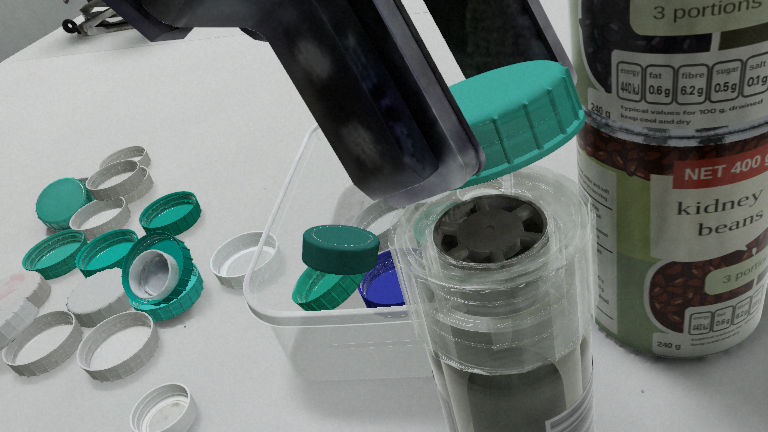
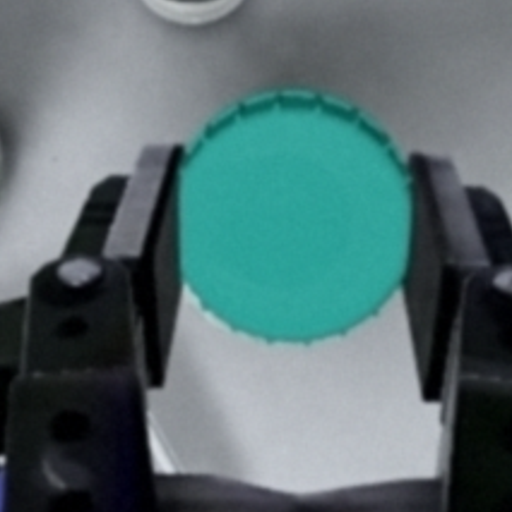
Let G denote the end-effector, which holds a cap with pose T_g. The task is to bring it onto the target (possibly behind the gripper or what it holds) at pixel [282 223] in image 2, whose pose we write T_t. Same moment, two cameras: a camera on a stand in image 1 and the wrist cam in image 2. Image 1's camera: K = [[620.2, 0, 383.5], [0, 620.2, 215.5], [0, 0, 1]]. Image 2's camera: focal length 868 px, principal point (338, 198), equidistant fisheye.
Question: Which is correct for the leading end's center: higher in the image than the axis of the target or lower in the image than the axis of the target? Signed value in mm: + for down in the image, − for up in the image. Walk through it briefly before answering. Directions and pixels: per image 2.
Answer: Leading end at (292, 211), target at (282, 223)
Gap along the axis ≈ 19.0 mm
Pushed straight on, it lands at (281, 210)
Its miss has a component of 13.0 px up in the image
Scale that way ≈ 5.33 px/mm
Offset = 13.0 / 5.33 = 2.4 mm
So: -2.4
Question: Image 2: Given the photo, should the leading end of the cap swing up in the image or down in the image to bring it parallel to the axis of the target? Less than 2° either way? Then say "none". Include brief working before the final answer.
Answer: Leading end at (292, 211)
10 mm back along its center line: (292, 230)
If it were straight, that would be at (300, 211)
The difference has a component of 18.4 px down in the image
At about 6.48 px/mm, that's 18.4 / 6.48 = 2.8 mm
Its back end leans asin(2.8 / 10) = 16° that way, so its leading end points up in the image
So: down
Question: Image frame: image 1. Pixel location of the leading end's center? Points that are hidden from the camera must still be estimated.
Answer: (487, 147)
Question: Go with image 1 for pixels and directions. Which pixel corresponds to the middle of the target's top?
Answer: (487, 217)
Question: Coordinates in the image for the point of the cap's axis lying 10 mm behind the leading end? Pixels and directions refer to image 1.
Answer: (471, 103)
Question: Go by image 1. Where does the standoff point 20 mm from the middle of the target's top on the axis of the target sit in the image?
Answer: (475, 142)
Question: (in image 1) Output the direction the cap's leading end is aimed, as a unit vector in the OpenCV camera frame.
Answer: [0.38, 0.86, 0.33]
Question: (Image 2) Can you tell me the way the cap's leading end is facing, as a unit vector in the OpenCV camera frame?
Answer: [-0.05, -0.27, 0.96]
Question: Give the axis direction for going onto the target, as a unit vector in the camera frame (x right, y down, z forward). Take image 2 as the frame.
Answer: [-0.17, 0.01, 0.99]
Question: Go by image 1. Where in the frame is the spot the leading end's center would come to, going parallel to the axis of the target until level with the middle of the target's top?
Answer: (497, 218)
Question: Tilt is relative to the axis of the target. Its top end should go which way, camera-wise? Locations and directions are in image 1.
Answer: Toward the camera.
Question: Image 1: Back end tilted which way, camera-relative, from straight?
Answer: Away from the camera.
